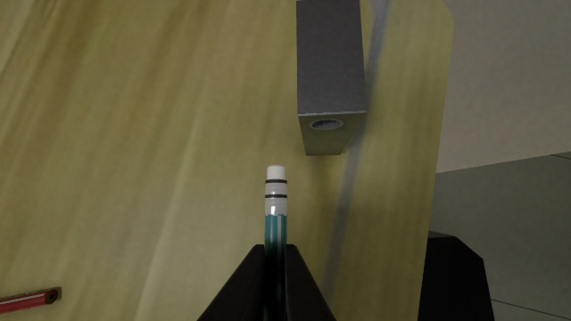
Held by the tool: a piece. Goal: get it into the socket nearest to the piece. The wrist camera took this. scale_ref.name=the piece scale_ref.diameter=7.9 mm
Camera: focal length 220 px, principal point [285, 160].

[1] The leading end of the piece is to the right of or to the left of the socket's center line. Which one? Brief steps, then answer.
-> Leading end at [276, 166], socket at [326, 124]
Gap along the axis ≈ 14.9 mm
Pushed straight in, it lands at [276, 127]
Its miss has a component of 49.6 px left
Scale that way ≈ 2.7 px/mm
Offset = 49.6 / 2.7 = 18.4 mm
Answer: left

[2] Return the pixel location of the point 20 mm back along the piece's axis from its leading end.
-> [275, 223]

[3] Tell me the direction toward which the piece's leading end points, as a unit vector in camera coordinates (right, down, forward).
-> [0.00, -0.97, 0.23]

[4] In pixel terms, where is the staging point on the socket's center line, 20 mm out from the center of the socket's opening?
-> [327, 179]

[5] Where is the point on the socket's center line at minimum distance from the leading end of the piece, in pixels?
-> [327, 165]

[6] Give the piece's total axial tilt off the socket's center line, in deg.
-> 4
